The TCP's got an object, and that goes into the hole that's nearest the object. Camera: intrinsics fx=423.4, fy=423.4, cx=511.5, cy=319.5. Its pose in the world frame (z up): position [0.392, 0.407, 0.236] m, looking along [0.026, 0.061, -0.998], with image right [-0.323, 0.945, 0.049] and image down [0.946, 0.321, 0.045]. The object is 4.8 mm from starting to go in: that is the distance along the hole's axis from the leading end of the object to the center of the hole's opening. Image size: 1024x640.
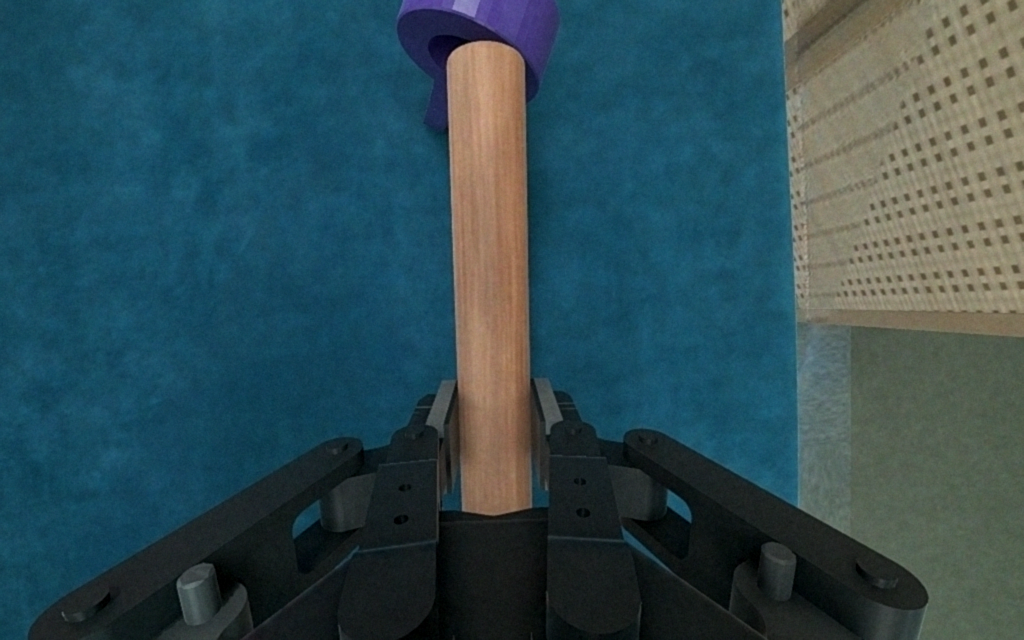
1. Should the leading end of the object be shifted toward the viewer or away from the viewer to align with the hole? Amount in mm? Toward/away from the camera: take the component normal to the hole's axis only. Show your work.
Leading end at (485, 58), hole at (468, 65)
Gap along the axis ≈ 4.8 mm
Pushed straight in, it lands at (490, 44)
Its miss has a component of 29.0 px toward the viewer
Scale that way ≈ 1.54 px/mm
Offset = 29.0 / 1.54 = 18.8 mm
=> 18.8 mm away
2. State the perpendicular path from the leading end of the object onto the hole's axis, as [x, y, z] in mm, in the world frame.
[0.0, -8.4, -17.5]
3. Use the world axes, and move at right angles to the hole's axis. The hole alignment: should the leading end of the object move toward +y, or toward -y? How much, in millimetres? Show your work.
Move to the right ≈ -4.6 mm, along [0.00, 0.98, -0.20]
Move away from the viewer ≈ 18.8 mm, along [0.00, -0.20, -0.98]
y: -4.6 × 0.98 + 18.8 × -0.2 = -8.3 mm
=> 8.3 mm -y
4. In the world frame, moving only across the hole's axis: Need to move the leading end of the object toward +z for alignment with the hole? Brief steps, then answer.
Move to the right ≈ -4.6 mm, along [0.00, 0.98, -0.20]
Move away from the viewer ≈ 18.8 mm, along [0.00, -0.20, -0.98]
z: -4.6 × -0.2 + 18.8 × -0.98 = -17.5 mm
=> No
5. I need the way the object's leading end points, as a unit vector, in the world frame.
[-0.94, -0.35, 0.06]
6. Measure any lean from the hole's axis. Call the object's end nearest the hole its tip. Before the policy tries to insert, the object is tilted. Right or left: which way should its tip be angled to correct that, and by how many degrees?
Right, 20 degrees
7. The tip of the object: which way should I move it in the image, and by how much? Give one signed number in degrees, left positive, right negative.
-20°
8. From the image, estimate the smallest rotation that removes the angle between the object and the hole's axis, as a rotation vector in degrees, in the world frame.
[0, -3, -20]
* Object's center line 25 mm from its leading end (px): (487, 140)
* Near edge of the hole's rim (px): (475, 43)
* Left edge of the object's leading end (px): (448, 54)
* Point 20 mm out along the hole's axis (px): (450, 118)
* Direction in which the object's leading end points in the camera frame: [-0.02, -0.99, -0.10]
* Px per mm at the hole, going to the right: 2.9
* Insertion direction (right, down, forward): [0.32, -0.95, -0.03]
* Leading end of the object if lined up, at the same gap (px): (464, 78)
